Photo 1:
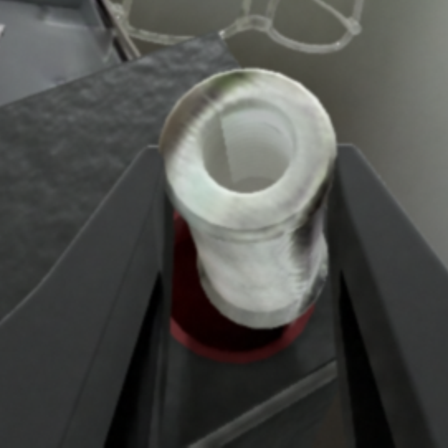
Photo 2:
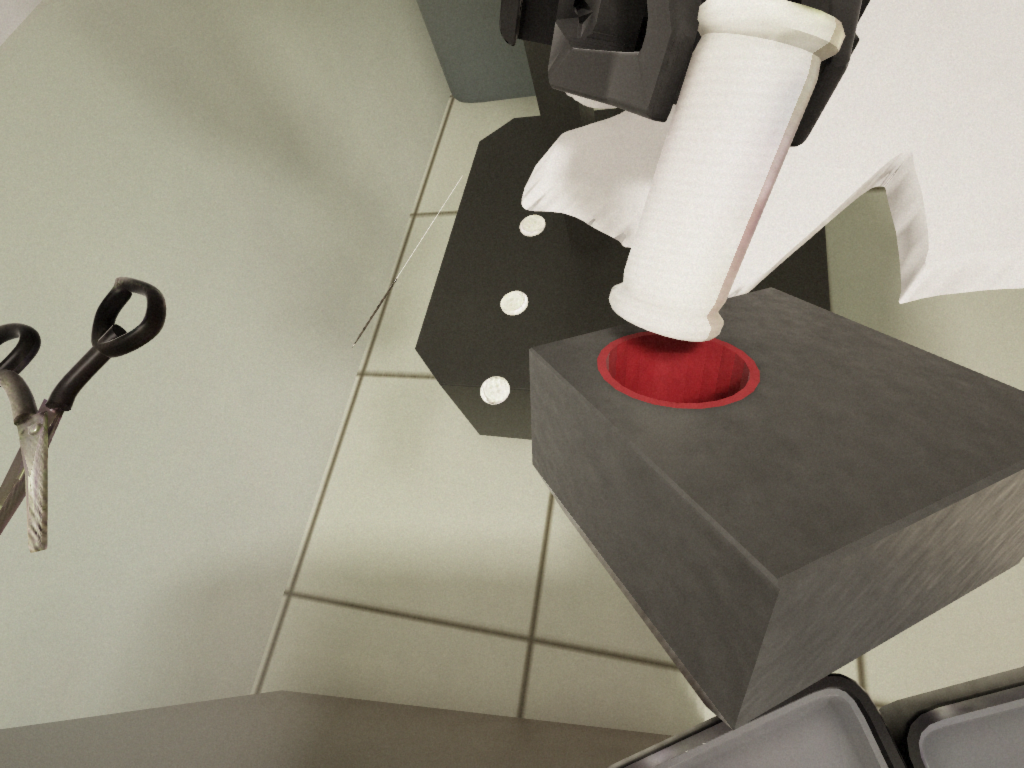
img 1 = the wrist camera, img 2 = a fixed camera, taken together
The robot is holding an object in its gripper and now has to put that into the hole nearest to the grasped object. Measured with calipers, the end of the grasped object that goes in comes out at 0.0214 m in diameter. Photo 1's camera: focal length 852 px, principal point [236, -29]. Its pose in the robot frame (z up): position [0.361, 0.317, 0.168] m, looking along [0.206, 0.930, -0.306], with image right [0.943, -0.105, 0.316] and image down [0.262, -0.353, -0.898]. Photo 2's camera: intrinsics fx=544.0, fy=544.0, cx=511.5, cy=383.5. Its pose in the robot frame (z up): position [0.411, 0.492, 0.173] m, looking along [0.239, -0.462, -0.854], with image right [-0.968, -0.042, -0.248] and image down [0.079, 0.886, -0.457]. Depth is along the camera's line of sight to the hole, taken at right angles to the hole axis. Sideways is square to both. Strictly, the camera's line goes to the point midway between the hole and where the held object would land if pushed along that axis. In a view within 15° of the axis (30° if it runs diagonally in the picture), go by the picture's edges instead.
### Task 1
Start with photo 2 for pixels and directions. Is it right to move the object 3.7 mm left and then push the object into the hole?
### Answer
No. That move goes the wrong way. Swing the object's back end 13 degrees left and 8 degrees towards the camera, pivoting on its leading end. Shift the object 3.7 mm right. Then guide it straight in.
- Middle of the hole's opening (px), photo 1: [233, 270]
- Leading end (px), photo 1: [262, 261]
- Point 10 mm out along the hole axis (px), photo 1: [243, 249]
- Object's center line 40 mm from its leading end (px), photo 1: [247, 176]
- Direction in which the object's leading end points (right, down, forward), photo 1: [0.08, 0.55, 0.83]
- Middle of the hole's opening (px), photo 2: [675, 364]
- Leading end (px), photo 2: [661, 318]
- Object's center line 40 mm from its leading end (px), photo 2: [748, 86]
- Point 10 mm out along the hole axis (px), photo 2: [681, 318]
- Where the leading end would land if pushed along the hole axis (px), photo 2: [657, 360]
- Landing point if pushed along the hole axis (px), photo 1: [252, 280]
